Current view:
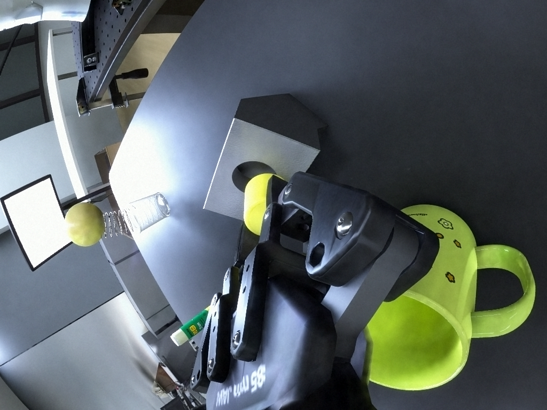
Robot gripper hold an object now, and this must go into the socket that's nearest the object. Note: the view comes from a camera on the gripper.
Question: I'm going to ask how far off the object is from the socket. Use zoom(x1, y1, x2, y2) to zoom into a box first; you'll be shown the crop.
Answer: zoom(180, 120, 310, 250)
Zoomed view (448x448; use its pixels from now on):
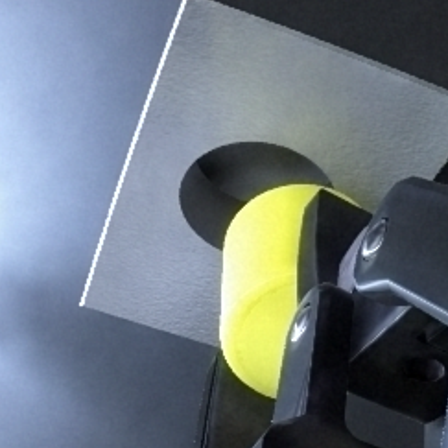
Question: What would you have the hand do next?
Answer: Tilt the object's rear end 5 degrees left and 14 degrees away from the camera, pivoting on its leading end. Shift the object 10 mm left and 4 mm toward the camera. Then guide it straight in.
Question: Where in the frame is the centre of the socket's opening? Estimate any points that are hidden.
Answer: (257, 204)
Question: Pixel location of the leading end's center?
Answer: (301, 251)
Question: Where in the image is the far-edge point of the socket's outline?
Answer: (252, 259)
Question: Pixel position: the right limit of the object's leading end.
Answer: (376, 258)
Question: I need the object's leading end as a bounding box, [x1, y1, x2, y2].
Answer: [224, 183, 377, 314]
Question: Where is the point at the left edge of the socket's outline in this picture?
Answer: (179, 194)
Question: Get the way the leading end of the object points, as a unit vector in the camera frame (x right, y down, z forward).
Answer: [-0.06, -0.57, 0.82]
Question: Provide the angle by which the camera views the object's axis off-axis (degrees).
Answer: 32 degrees
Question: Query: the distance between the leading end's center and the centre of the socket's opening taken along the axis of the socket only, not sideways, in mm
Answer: 8 mm
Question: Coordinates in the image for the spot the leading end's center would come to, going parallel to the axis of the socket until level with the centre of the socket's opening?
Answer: (303, 224)
